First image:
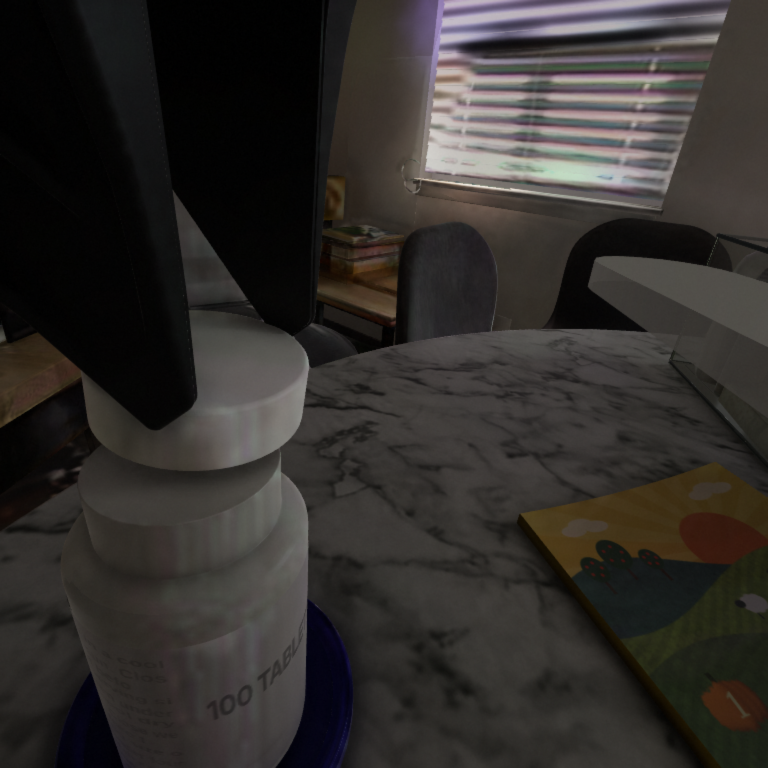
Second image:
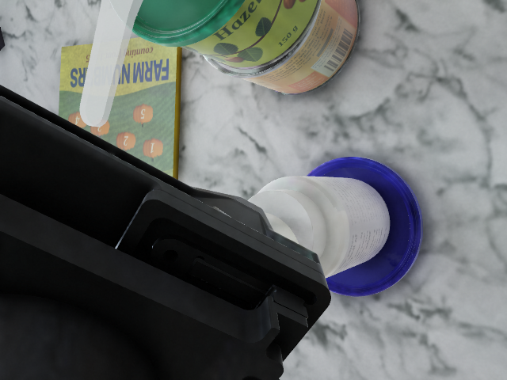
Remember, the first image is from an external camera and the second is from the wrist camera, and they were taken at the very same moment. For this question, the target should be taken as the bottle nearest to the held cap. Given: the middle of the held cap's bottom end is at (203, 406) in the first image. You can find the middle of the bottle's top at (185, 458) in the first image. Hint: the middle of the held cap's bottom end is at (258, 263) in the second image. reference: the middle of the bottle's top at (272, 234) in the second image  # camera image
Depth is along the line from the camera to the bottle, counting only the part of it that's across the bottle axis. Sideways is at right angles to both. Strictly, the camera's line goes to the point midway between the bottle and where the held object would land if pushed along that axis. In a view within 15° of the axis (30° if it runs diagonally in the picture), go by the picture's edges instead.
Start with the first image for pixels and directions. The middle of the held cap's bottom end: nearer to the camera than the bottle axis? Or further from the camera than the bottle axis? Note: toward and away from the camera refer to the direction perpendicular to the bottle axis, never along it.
Further
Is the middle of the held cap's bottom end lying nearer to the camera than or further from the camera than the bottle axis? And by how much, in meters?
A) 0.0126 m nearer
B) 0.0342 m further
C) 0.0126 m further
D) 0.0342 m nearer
C
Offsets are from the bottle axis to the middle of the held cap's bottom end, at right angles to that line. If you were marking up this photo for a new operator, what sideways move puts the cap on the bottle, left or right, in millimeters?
Left, 5.1 mm
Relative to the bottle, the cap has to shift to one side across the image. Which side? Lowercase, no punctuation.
left
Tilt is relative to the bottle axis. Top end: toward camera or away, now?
toward
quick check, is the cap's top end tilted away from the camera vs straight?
no
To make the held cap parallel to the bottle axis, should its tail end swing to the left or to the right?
Left
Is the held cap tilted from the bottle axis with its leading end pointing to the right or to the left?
Left
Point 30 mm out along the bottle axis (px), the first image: (167, 329)
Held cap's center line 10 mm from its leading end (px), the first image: (202, 370)
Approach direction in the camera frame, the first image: [-0.08, 0.89, 0.45]
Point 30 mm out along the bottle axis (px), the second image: (235, 241)
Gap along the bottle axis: 0.0054 m
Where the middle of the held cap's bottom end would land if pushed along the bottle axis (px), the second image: (264, 262)
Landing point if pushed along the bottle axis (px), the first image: (205, 425)
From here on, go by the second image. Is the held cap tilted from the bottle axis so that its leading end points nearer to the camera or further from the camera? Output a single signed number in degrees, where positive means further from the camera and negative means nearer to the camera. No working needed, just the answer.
-3
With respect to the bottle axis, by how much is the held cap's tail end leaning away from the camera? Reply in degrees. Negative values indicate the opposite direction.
3
